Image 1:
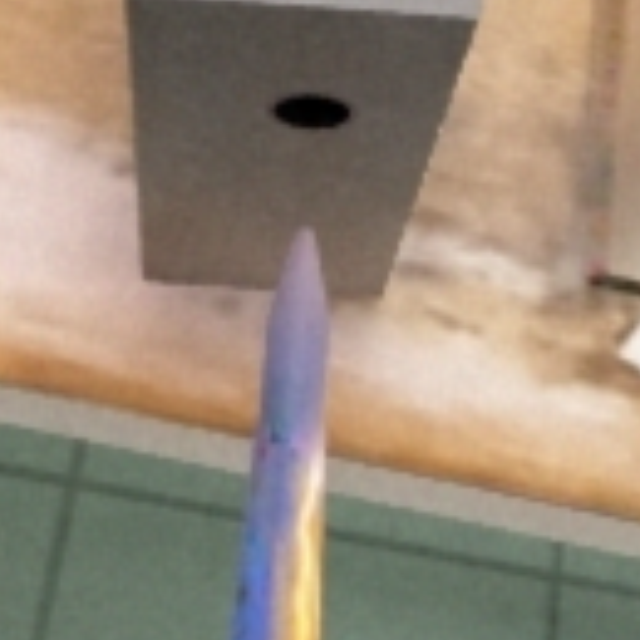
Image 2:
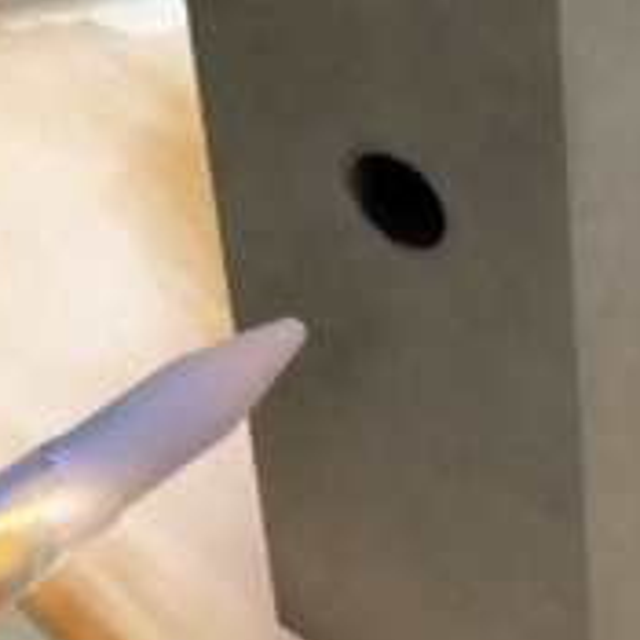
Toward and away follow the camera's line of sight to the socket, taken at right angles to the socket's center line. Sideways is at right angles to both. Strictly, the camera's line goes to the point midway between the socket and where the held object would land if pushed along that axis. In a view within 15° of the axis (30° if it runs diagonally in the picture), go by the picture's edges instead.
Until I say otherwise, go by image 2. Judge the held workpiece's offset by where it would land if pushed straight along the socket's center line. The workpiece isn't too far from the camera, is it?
Yes, it is.

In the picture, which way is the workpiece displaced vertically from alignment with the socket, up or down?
Down

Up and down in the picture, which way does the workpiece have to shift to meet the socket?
Up

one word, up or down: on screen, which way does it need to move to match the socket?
up
